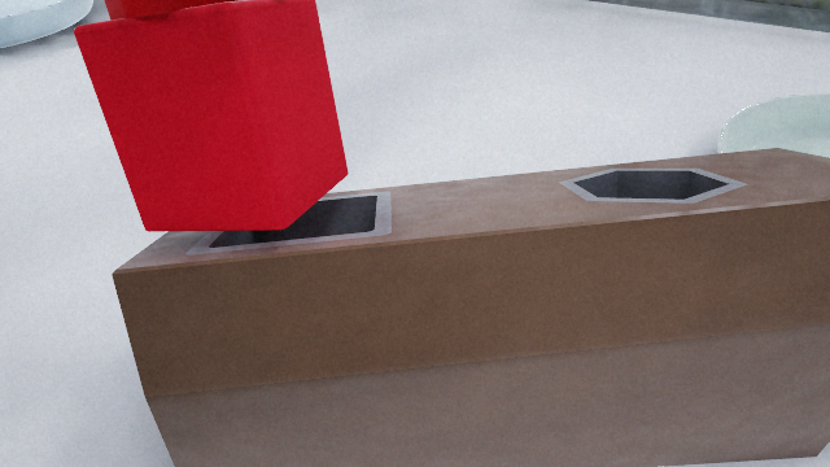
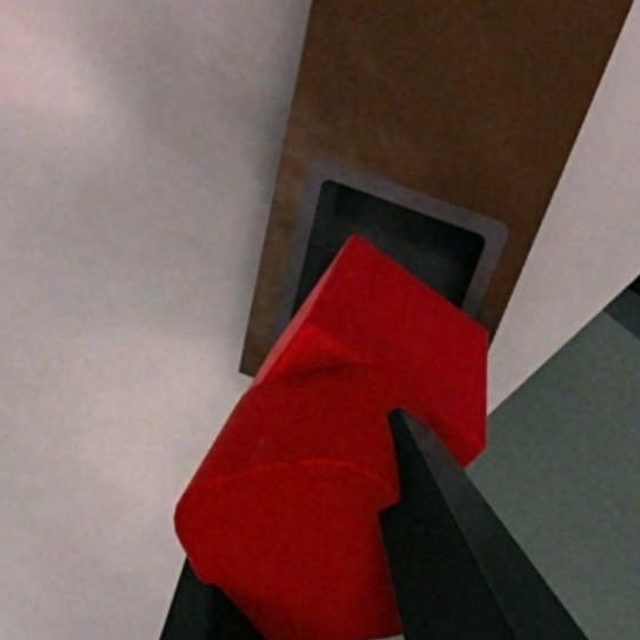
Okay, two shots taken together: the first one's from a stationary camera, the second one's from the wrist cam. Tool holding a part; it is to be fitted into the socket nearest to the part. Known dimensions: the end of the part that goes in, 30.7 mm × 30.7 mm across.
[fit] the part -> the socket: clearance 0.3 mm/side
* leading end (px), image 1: (254, 200)
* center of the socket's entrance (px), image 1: (303, 218)
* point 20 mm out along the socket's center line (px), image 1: (288, 123)
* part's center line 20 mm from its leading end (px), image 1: (228, 103)
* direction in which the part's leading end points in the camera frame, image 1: [0.13, 0.91, 0.40]
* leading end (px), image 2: (375, 343)
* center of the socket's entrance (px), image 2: (380, 287)
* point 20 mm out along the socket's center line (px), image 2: (352, 323)
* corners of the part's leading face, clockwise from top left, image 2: (353, 230), (491, 331), (394, 437), (268, 353)
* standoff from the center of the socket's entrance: 5.5 mm
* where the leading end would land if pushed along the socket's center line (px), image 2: (382, 332)
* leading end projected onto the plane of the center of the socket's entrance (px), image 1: (259, 226)

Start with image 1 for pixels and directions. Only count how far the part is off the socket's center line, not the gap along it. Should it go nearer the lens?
No

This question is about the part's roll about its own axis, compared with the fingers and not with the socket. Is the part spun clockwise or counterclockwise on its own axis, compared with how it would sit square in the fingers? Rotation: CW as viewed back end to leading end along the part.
counterclockwise

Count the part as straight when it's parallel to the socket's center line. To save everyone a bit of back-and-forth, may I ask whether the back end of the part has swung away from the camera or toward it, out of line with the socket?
Toward

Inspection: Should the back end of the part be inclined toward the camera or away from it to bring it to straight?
The back end should be inclined 6° away from the camera.

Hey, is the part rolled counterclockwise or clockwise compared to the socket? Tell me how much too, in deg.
19° clockwise

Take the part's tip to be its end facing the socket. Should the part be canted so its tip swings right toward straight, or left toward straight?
Left

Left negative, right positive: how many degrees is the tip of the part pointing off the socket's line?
4°
